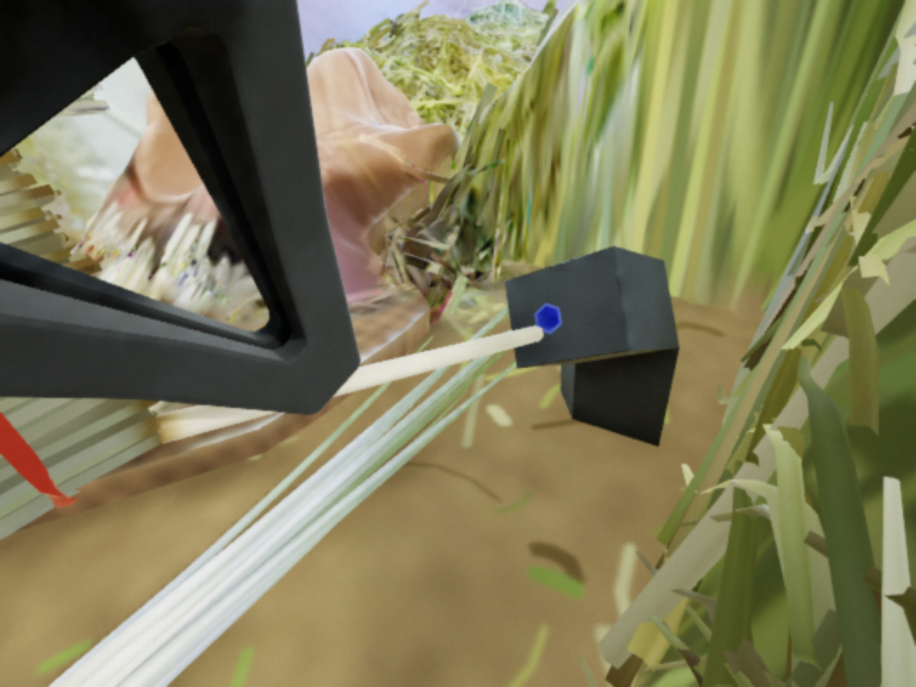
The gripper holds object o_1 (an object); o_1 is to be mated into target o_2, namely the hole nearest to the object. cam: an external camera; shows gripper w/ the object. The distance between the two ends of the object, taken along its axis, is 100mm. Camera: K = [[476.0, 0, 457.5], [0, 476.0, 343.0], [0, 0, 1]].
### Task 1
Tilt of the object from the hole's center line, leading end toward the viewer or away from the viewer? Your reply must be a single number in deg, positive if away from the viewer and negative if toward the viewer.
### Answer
-4
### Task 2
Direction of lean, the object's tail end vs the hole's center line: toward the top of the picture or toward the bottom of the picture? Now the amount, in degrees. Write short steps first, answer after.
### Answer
Leading end at (537, 333)
50 mm back along its center line: (404, 367)
If it were straight, that would be at (412, 333)
The difference has a component of 34.3 px toward the bottom of the picture
At about 4.34 px/mm, that's 34.3 / 4.34 = 7.9 mm
Its tail end leans asin(7.9 / 50) = 9° that way, so its leading end points toward the top of the picture
So: 9° down
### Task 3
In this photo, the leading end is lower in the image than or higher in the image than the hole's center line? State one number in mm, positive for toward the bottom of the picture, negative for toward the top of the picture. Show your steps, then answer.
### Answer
Leading end at (537, 333), hole at (547, 318)
Gap along the axis ≈ 3.3 mm
Pushed straight in, it lands at (543, 333)
Its miss has a component of 14.6 px toward the bottom of the picture
Scale that way ≈ 3.26 px/mm
Offset = 14.6 / 3.26 = 4.5 mm
So: 4.5
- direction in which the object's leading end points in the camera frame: [0.73, -0.17, 0.66]
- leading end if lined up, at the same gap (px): (541, 318)
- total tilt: 10°
